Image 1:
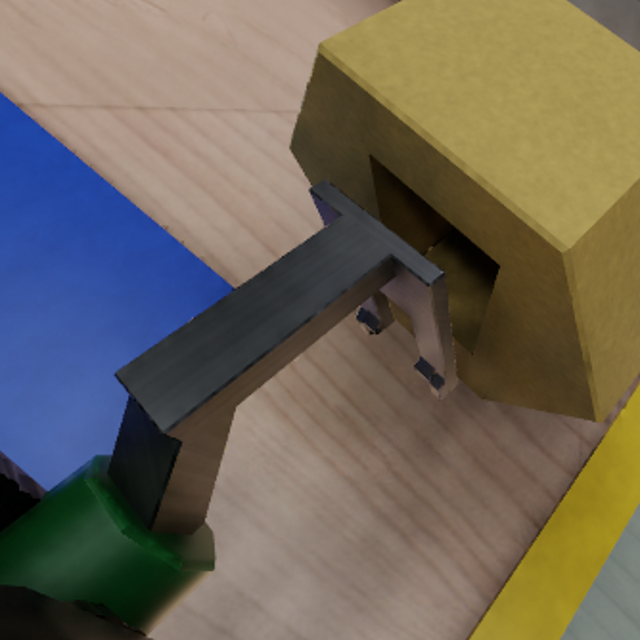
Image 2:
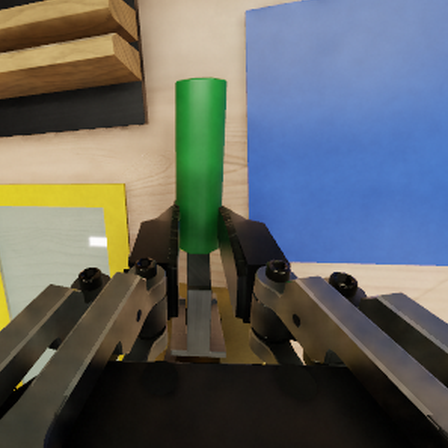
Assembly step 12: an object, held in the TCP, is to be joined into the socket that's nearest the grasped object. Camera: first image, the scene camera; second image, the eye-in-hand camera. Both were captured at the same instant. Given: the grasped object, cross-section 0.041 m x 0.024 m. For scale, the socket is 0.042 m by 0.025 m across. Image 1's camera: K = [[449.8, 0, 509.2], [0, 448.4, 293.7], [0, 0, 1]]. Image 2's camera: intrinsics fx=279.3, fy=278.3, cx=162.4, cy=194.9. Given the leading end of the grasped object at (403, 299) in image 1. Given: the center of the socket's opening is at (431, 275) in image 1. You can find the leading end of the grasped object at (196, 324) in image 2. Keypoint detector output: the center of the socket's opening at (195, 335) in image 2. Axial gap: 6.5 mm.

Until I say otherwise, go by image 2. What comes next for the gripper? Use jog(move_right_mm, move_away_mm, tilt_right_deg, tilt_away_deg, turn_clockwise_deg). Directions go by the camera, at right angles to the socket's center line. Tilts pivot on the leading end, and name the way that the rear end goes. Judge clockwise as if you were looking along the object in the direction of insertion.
jog(-0.1, -0.2, 0, 1, 9)
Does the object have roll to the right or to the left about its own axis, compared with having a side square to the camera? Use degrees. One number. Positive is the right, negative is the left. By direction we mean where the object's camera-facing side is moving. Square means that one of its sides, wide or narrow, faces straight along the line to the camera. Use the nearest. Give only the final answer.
3
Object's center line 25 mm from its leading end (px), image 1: (278, 406)
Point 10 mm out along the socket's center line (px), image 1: (389, 312)
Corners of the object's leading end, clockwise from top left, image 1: (324, 177), (446, 272), (458, 383), (379, 314)
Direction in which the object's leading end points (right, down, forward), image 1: [0.64, -0.63, 0.43]
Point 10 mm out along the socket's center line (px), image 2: (195, 318)
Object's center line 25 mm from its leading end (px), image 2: (196, 280)
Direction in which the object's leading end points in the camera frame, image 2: [0.01, 0.97, 0.26]
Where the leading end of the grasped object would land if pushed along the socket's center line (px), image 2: (195, 335)
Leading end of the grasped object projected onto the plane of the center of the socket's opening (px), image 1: (431, 275)
